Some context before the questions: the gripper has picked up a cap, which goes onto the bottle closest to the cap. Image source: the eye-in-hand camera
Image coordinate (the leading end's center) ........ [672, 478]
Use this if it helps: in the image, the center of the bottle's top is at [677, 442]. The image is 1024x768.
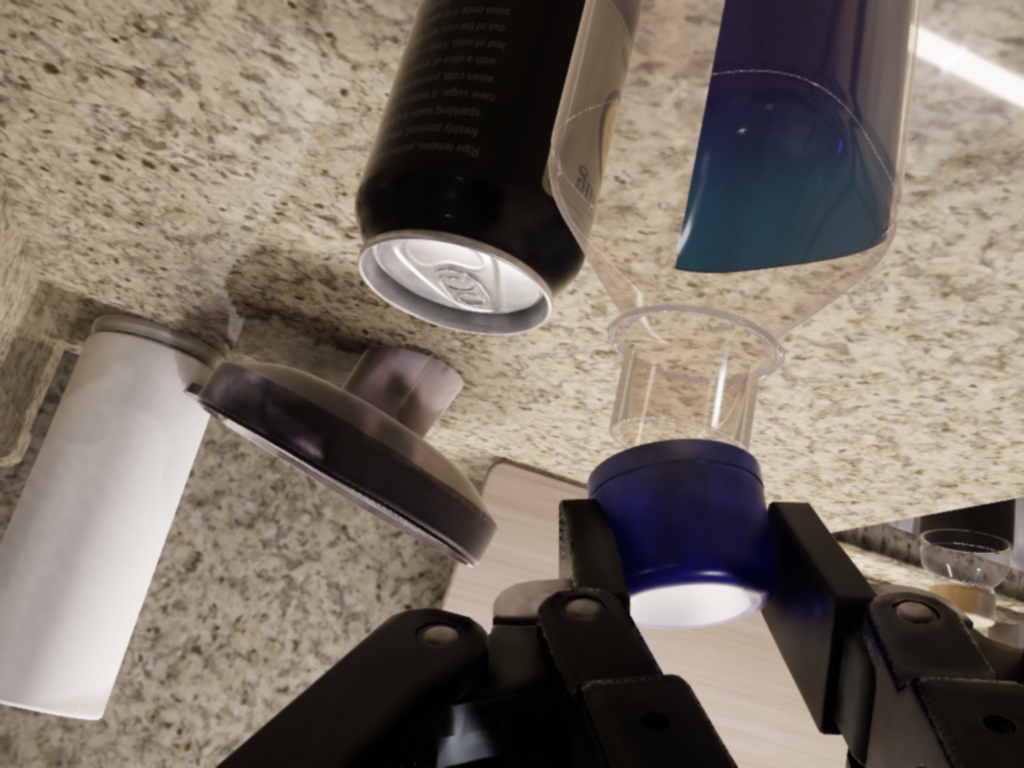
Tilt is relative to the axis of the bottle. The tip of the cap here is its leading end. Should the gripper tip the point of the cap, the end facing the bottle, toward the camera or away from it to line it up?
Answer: Toward the camera
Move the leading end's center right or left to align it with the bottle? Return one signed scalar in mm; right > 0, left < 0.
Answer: -0.3
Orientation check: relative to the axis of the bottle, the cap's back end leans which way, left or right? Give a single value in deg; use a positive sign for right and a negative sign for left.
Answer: 15
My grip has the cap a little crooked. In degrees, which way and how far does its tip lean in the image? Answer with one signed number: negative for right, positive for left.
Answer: 15°
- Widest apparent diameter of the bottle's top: 141 px
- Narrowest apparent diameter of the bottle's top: 45 px
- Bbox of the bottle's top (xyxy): [609, 416, 748, 466]
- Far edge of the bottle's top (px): [674, 463]
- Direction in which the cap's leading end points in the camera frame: [-0.02, -0.85, 0.53]
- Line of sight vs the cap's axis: 64°
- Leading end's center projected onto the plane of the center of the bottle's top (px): [679, 442]
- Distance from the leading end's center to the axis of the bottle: 0.3 mm
